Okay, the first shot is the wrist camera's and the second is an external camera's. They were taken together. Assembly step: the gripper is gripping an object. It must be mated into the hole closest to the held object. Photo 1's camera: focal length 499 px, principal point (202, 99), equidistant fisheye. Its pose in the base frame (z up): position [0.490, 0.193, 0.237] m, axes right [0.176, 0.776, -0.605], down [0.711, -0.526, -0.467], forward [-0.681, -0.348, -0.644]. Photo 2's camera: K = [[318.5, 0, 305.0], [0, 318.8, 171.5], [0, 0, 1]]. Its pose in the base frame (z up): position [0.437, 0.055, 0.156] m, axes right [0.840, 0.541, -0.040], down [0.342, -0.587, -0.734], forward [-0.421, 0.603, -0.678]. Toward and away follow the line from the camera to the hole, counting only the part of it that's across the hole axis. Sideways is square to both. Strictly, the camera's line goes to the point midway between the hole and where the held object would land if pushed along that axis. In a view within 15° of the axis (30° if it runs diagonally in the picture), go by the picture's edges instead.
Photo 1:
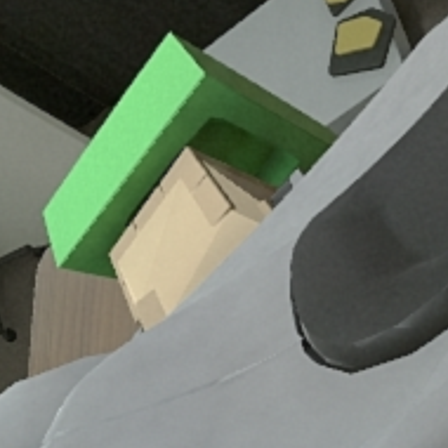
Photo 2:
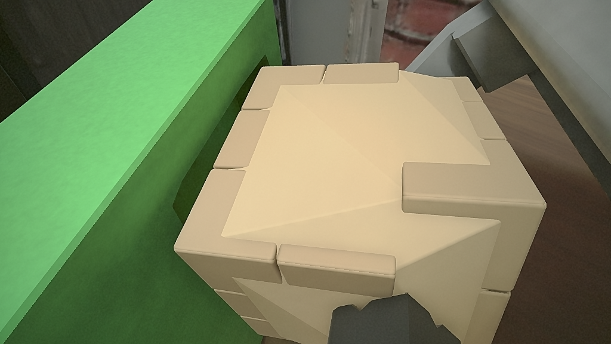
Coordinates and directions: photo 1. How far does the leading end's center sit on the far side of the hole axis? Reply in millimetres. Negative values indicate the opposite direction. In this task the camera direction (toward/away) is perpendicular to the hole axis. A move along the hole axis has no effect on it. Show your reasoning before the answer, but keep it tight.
Photo 1: leading end at (199, 221), hole at (216, 192)
Photo 2: leading end at (258, 205), hole at (251, 181)
Let g be the gap along the axis, d the offset away from photo 1's camera, and s the offset to the right in photo 1
s ≈ -12.3 mm
In photo 1 it looks 6.1 mm out along the axis: 0.77 g + 0.63 d + 0.02 s = 6.1
In photo 2 it looks 6.3 mm across the axis (down is positive): 0.89 d - 0.46 s = 6.3
Solving: g = 7.7 mm, d = 0.7 mm
So: 0.7

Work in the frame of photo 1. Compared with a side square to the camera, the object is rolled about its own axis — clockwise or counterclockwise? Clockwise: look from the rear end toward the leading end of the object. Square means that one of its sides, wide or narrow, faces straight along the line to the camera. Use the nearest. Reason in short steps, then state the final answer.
Across its leading end, its midline runs from (162, 268) to (238, 169)
Square to the camera, that would run from (141, 255) to (256, 186)
So it's rolled about 29° counterclockwise
So: Counterclockwise

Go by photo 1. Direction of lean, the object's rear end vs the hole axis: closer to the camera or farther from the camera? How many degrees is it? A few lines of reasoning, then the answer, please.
If it were straight, the object would be seen about 53° from end-on
It's seen about 47° from end-on
Its rear end leans 53 - 47 = 6° closer to the camera, so its leading end points farther from the camera
So: Closer, 6°
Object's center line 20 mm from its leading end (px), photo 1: (219, 254)
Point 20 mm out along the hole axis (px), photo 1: (238, 225)
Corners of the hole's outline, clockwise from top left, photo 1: (210, 112), (303, 158), (221, 252), (119, 227)
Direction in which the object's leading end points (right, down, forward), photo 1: [-0.38, -0.44, 0.81]
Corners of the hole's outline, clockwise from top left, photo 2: (266, 46), (289, 170), (238, 304), (164, 207)
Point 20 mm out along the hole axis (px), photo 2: (311, 192)
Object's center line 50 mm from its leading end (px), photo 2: (449, 220)
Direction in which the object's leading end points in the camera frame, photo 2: [-0.97, -0.05, 0.24]
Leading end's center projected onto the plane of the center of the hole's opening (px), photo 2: (234, 201)
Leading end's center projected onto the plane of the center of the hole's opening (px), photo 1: (191, 208)

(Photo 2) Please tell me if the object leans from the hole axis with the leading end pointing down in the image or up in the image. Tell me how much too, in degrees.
Down, 6°

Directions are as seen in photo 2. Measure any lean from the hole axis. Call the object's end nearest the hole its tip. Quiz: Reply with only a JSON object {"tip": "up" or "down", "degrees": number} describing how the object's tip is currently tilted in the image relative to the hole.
{"tip": "down", "degrees": 6}
